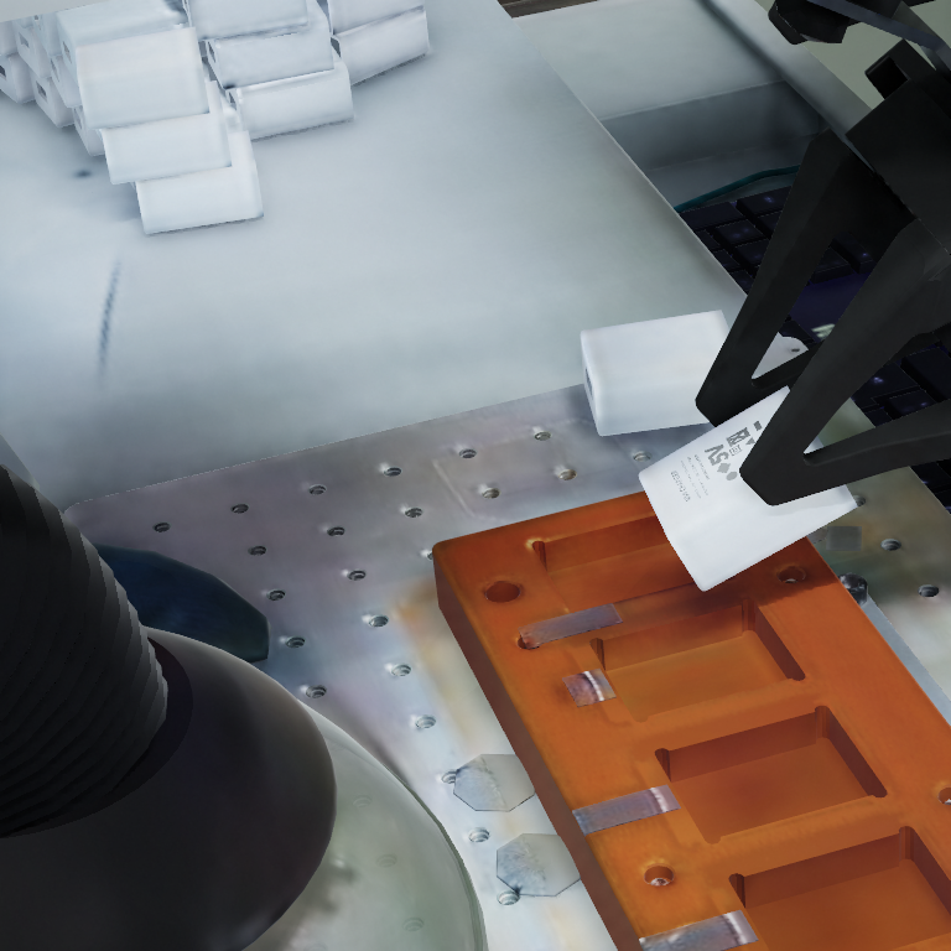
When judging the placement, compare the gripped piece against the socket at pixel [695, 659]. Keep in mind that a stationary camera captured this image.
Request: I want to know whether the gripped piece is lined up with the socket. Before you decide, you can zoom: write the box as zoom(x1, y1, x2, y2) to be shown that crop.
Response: zoom(411, 390, 951, 930)
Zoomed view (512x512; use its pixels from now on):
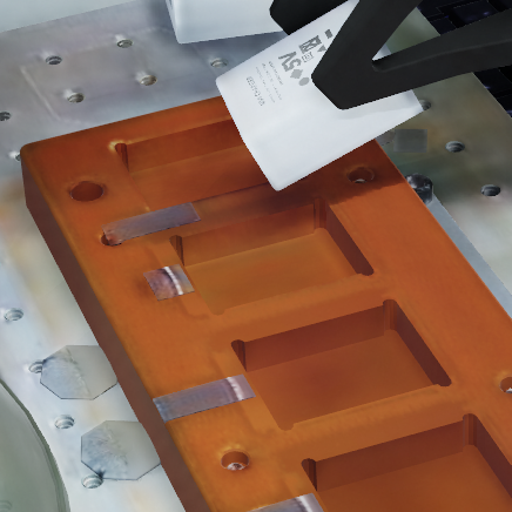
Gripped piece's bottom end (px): (333, 121)
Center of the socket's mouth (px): (270, 255)
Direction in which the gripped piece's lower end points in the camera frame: [0.46, 0.68, 0.57]
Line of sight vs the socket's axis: 53°
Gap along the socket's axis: 27.2 mm
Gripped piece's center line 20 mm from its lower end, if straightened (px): (331, 61)
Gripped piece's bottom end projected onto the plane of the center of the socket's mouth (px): (336, 201)
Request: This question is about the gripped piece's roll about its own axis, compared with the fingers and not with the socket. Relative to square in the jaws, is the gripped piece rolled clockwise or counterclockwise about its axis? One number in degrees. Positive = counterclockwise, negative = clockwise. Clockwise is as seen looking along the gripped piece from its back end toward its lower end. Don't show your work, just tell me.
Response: -2
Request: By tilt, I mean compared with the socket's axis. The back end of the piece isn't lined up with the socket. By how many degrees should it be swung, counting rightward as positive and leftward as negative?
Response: +22°
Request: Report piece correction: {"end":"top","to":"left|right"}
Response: {"end":"top","to":"right"}
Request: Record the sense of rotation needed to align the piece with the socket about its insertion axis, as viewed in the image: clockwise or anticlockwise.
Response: anticlockwise
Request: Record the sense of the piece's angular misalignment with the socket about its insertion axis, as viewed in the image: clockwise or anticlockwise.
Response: clockwise
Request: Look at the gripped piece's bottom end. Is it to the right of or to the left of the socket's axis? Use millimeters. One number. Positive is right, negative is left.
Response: 19.2
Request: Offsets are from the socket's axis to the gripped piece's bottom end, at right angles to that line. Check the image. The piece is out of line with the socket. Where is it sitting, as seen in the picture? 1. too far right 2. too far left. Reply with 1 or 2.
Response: 1
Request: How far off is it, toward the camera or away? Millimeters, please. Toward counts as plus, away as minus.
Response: -24.0 mm
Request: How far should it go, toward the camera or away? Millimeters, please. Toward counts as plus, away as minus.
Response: +24.0 mm
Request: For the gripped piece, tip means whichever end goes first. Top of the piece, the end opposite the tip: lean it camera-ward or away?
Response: Away
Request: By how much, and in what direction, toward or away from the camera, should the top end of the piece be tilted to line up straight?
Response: 8° away from the camera
